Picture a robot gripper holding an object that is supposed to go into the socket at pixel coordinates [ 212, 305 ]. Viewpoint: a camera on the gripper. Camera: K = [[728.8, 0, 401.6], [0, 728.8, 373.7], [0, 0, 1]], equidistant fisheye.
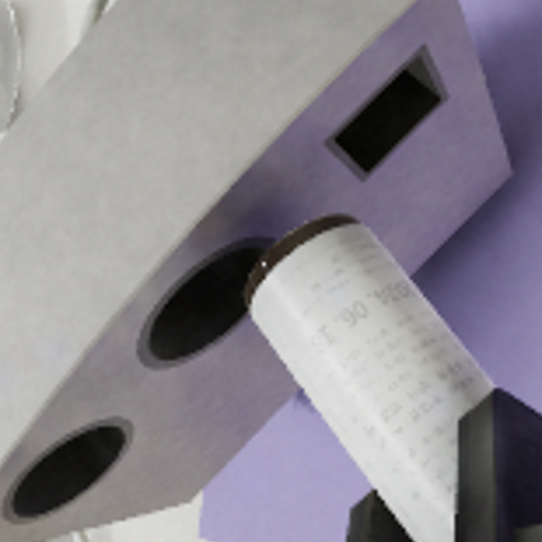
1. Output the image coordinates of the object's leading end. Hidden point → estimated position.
[300, 259]

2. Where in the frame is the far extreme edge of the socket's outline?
[235, 324]

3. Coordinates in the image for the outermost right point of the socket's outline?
[270, 252]

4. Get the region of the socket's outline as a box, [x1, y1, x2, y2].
[148, 246, 273, 360]

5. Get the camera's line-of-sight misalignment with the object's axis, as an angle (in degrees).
65.3

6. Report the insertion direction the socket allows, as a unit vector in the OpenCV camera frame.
[-0.67, -0.72, 0.18]

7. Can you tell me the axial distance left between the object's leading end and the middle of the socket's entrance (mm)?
8.8

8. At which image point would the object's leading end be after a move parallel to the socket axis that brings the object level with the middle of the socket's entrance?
[267, 224]

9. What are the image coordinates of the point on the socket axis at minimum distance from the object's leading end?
[241, 339]

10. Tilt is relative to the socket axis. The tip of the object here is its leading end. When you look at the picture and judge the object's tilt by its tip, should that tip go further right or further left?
The tip should go further left.

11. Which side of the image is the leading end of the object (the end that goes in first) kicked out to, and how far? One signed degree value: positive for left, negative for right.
-5.8°

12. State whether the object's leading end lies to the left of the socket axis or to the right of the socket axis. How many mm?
16.6 mm right

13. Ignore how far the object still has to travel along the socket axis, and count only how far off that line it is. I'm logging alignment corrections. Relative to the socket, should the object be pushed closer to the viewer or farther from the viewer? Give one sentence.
It should be pushed farther from the viewer.

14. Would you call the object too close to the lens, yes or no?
Yes
